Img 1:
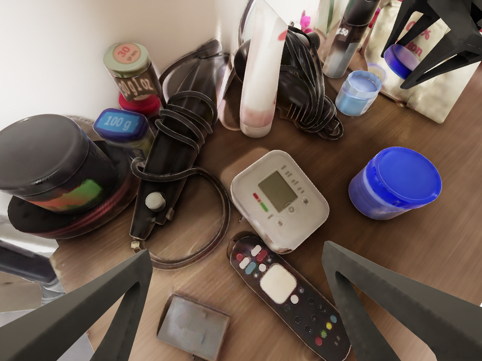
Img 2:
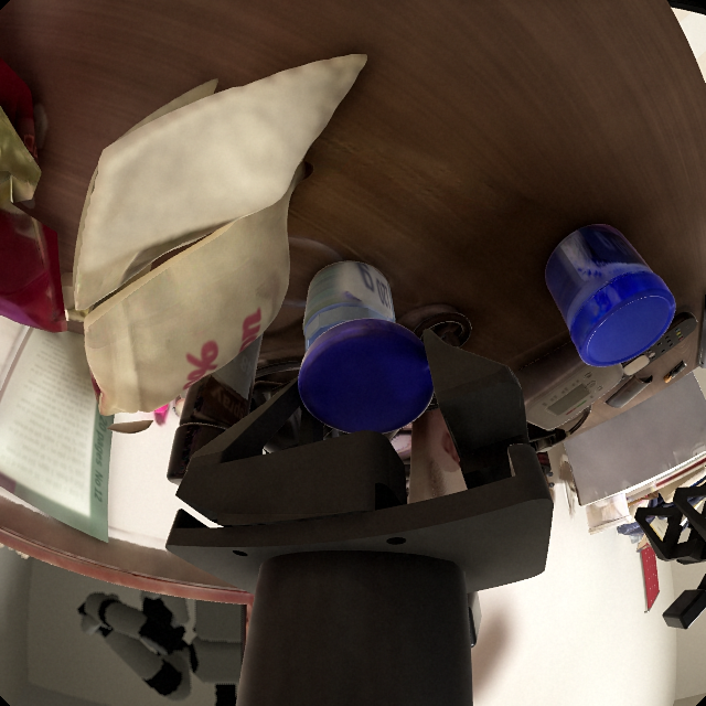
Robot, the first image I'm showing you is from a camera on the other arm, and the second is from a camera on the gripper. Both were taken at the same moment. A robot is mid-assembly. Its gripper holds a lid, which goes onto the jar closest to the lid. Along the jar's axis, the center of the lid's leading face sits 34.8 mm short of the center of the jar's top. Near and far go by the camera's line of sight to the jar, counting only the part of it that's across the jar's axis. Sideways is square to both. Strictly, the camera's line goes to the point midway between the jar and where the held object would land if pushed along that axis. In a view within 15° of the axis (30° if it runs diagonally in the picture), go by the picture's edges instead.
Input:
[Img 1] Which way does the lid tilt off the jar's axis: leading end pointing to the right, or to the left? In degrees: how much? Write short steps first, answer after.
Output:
Leading end at [399, 67]
10 mm back along its center line: [406, 60]
If it were straight, that would be at [404, 60]
The difference has a component of 2.2 px to the right
At about 0.79 px/mm, that's 2.2 / 0.79 = 2.8 mm
Its rear end leans asin(2.8 / 10) = 16° that way, so its leading end points to the left
So: left, 16°
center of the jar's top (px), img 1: [364, 81]
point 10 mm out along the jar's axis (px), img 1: [368, 75]
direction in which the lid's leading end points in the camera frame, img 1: [-0.33, 0.41, 0.85]
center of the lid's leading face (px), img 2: [367, 372]
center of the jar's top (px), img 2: [349, 350]
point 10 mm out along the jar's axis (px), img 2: [349, 364]
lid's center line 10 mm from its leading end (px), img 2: [367, 386]
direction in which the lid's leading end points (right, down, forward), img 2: [0.05, -0.57, 0.82]
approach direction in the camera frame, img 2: [-0.01, -0.80, 0.60]
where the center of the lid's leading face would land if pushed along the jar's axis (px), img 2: [365, 316]
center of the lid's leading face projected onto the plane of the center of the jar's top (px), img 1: [384, 87]
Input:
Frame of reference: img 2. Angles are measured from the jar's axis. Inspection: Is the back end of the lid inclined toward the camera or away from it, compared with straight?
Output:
The back end is inclined 19° toward the camera.
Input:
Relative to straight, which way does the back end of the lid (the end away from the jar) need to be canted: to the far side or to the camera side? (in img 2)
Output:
Far side
